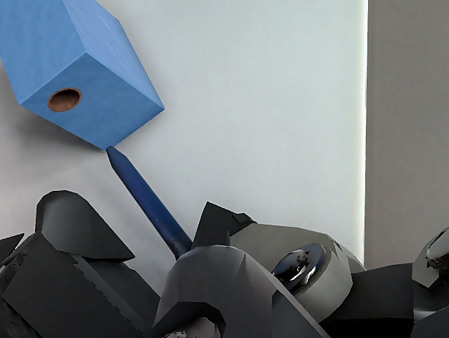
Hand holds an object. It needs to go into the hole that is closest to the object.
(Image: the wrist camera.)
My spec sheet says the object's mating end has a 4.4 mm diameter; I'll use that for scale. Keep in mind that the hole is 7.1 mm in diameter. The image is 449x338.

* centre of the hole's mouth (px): [64, 100]
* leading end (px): [108, 148]
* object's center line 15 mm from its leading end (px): [149, 202]
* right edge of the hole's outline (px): [79, 93]
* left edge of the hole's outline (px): [50, 106]
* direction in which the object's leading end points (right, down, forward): [-0.59, -0.76, 0.29]
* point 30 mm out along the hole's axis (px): [111, 208]
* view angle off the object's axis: 70°
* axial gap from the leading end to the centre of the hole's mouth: 17 mm
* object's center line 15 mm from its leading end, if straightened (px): [134, 205]
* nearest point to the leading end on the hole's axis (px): [89, 157]
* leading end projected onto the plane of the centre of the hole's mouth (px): [82, 91]

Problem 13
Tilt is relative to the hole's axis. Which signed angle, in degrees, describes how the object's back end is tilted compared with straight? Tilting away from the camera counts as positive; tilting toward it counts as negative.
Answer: +11°

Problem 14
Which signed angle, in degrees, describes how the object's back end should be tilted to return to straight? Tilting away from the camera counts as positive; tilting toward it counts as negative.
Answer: -11°

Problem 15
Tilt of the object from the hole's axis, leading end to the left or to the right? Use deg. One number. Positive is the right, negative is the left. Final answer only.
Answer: -12

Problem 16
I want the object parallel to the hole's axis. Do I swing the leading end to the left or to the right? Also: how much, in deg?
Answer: 12° right

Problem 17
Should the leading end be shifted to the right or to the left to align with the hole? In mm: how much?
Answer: 5 mm left

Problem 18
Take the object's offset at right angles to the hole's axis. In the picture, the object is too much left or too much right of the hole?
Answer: Too much right
